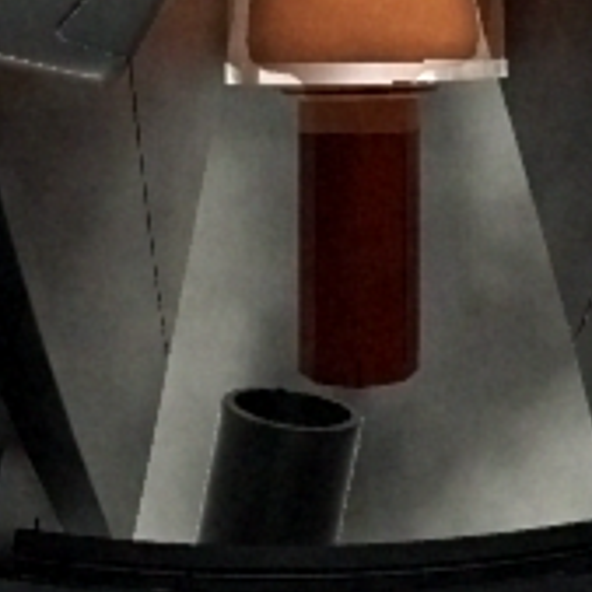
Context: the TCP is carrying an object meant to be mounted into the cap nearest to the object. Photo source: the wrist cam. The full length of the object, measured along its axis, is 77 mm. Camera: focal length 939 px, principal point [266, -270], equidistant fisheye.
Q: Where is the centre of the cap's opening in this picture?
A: [292, 407]
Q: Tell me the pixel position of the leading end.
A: [358, 371]
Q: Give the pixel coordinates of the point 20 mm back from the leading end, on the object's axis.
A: [359, 197]
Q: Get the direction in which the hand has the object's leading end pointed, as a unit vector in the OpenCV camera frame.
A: [0.00, 0.93, -0.37]
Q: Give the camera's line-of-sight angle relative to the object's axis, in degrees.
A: 73
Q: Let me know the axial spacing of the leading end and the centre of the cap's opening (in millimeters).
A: 8.8
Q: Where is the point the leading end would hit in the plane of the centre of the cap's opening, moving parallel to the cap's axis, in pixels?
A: [344, 442]
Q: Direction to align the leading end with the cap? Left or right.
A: Left
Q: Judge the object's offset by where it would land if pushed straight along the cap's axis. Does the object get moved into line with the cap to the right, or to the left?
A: left
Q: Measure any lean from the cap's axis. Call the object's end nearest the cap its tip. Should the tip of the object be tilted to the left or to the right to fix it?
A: The tip should be tilted to the left.
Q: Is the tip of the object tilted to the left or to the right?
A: The tip is tilted to the right.
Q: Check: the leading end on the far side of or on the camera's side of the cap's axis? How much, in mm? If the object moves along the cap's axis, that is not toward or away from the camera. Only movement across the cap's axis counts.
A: 10.3 mm to the camera's side
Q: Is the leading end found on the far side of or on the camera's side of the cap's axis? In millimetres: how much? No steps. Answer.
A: 10.3 mm to the camera's side
